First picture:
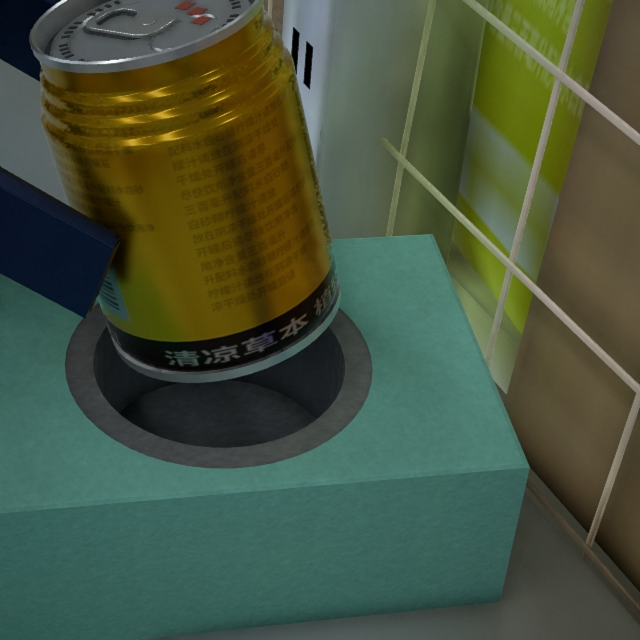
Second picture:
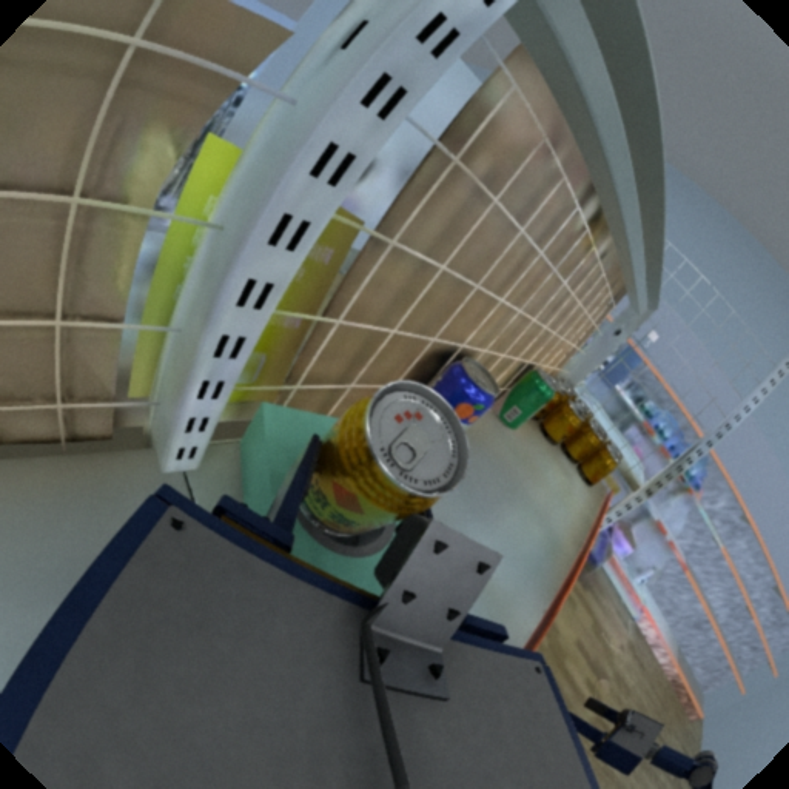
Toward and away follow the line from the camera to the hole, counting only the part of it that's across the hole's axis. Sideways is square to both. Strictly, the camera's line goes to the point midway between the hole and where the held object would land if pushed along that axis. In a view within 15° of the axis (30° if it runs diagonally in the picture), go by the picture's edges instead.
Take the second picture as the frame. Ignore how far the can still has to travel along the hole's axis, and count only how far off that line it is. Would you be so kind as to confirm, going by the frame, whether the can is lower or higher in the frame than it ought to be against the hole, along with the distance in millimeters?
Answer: Higher, 8 mm

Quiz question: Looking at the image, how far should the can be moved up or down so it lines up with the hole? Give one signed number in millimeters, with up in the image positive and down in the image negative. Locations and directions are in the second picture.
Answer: -8 mm

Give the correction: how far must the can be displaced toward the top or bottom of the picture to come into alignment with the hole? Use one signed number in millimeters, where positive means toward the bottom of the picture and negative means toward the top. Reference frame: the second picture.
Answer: +8 mm

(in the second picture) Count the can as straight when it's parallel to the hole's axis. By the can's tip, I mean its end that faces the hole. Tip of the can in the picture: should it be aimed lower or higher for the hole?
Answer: lower

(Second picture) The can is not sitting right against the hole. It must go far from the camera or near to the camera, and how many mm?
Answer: Far from the camera, by 5 mm.

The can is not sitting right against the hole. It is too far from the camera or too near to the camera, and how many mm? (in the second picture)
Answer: Too near to the camera, by 5 mm.

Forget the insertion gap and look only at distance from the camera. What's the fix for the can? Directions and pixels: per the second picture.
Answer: Move it away from the camera.

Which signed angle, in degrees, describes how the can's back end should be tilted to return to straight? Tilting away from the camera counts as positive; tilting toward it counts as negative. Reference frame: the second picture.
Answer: +14°

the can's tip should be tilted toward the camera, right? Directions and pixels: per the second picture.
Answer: yes
